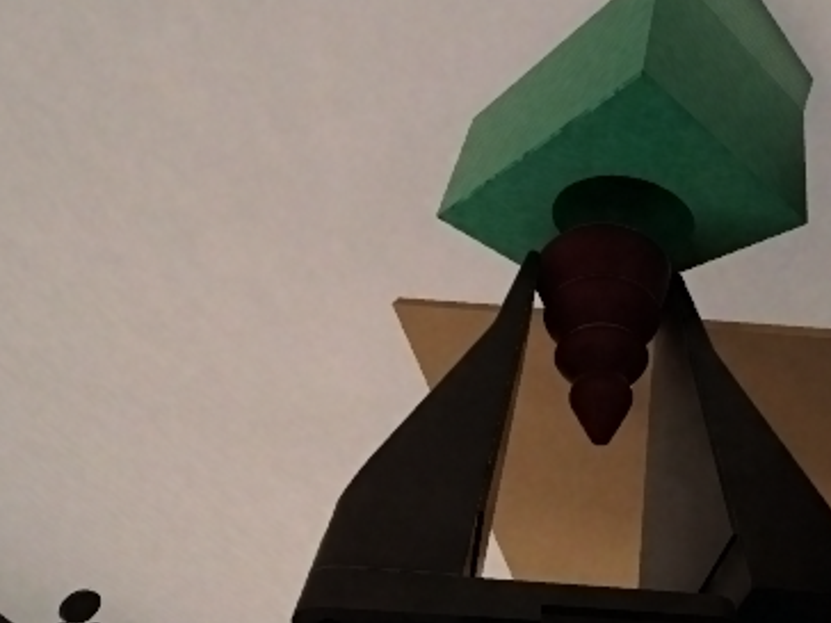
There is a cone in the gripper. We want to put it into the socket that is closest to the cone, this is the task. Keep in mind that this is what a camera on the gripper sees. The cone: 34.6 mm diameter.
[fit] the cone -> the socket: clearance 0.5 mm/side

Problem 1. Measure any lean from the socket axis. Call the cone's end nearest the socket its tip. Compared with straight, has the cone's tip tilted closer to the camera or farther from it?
Farther from the camera.
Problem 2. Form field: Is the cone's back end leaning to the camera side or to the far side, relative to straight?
The back end leans 13.0° to the camera side.
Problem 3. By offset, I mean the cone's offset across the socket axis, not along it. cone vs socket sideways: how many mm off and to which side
3.4 mm, left
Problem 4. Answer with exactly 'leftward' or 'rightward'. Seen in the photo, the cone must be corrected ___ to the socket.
rightward
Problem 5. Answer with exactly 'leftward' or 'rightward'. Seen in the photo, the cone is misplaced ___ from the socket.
leftward
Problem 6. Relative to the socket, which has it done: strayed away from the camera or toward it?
away
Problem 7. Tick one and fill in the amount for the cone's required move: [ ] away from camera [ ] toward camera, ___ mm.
Toward camera, 11.4 mm
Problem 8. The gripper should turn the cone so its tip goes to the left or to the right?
So the tip goes to the right.
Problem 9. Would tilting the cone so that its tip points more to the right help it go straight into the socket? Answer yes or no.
yes
